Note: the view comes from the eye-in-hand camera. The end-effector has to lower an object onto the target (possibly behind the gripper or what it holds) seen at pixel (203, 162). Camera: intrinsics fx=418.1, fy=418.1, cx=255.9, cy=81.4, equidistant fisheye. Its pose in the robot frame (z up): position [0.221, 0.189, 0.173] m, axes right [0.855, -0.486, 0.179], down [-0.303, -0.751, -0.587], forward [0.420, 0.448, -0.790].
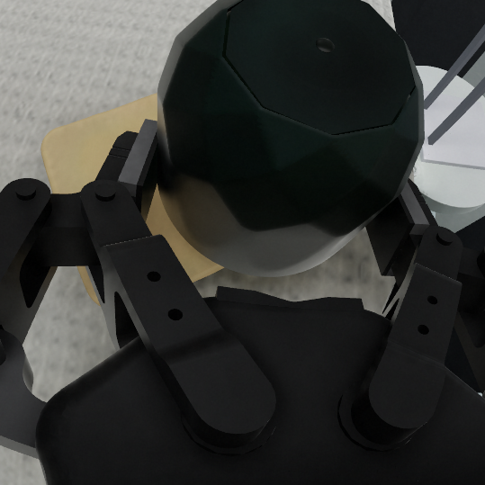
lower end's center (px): (265, 170)
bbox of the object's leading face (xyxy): [156, 84, 364, 276]
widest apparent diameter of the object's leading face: 212 px
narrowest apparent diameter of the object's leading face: 188 px
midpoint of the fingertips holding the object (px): (268, 162)
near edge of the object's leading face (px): (237, 272)
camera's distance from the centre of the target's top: 15.7 cm
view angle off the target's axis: 25°
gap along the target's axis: 10 mm
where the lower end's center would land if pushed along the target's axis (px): (260, 181)
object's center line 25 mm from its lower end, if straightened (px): (282, 136)

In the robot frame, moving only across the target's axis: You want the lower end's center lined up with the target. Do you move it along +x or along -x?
-x

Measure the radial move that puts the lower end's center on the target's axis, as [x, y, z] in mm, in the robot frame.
[-16.0, 15.6, 0.0]

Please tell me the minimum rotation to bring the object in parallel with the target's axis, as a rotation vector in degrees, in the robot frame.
[1, 0, 0]

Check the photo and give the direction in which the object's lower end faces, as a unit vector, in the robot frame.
[0.00, -0.01, -1.00]

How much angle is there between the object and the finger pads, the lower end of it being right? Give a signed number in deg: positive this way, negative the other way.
1

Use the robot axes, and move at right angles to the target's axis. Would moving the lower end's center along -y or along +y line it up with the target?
+y
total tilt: 1°
